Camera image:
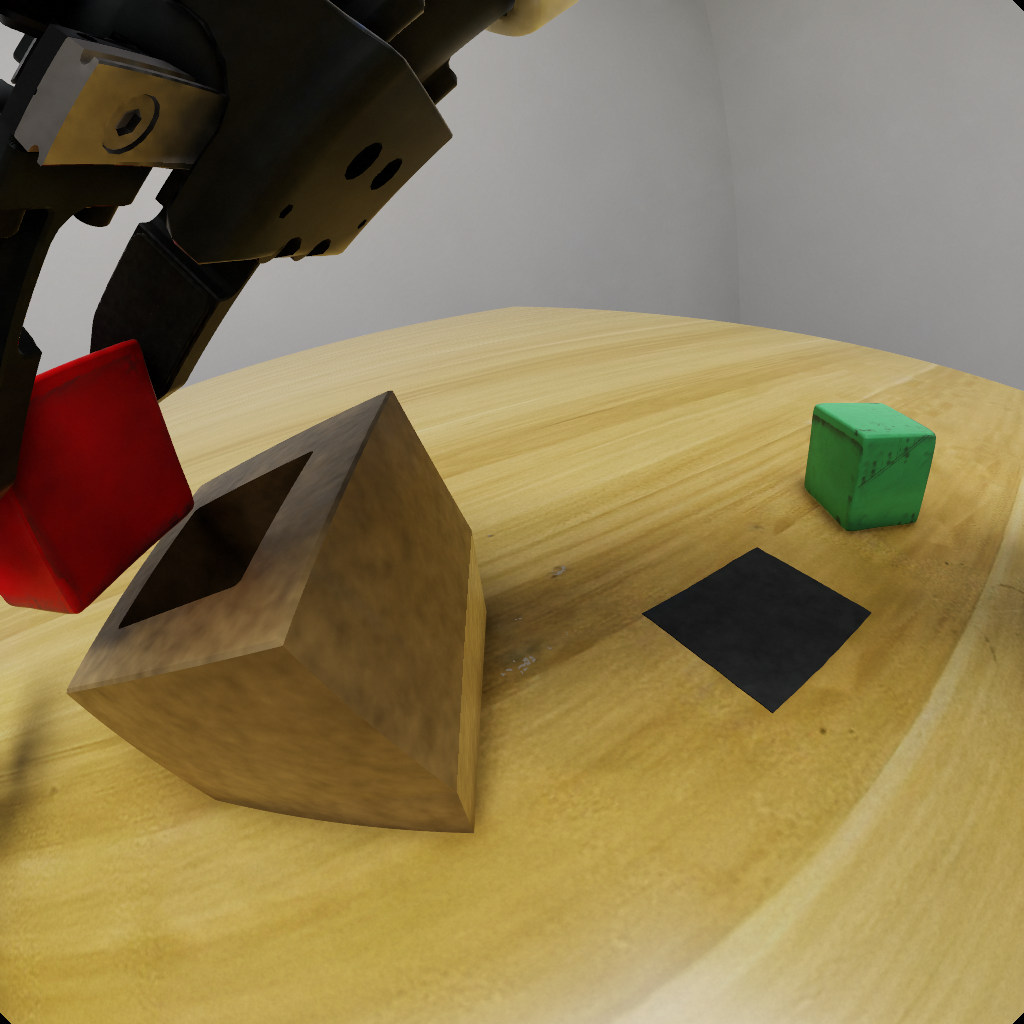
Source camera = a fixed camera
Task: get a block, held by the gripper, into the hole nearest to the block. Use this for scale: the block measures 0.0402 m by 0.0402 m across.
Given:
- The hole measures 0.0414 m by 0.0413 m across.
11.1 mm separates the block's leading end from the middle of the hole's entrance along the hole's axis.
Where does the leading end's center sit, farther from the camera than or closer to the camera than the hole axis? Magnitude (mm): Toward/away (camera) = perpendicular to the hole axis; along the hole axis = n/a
18.4 mm farther
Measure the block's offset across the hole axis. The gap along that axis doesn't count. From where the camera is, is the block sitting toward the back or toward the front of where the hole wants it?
back
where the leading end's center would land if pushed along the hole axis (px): (127, 593)
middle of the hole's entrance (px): (211, 537)
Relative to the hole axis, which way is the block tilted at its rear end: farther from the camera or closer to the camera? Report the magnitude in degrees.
5.5° closer
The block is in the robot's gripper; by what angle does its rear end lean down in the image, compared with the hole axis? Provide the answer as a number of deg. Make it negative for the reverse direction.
-14.2
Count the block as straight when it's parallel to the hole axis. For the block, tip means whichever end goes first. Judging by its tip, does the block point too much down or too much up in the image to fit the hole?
down
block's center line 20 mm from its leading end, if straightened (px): (41, 490)
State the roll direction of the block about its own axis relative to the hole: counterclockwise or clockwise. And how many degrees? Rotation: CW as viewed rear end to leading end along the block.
5.6° clockwise
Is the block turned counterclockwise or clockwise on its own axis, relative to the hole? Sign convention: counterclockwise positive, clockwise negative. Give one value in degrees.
-5.6
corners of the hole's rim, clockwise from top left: (196, 509), (314, 449), (238, 584), (116, 630)
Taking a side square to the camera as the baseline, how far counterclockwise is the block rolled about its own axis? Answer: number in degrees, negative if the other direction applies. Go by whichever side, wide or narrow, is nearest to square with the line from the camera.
27.6
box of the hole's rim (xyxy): [116, 449, 314, 630]
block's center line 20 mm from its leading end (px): (58, 477)
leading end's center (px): (96, 558)
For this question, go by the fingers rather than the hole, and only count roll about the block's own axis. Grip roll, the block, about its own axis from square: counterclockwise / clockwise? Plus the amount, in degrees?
5.0° clockwise
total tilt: 15.3°
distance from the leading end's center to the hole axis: 29.1 mm
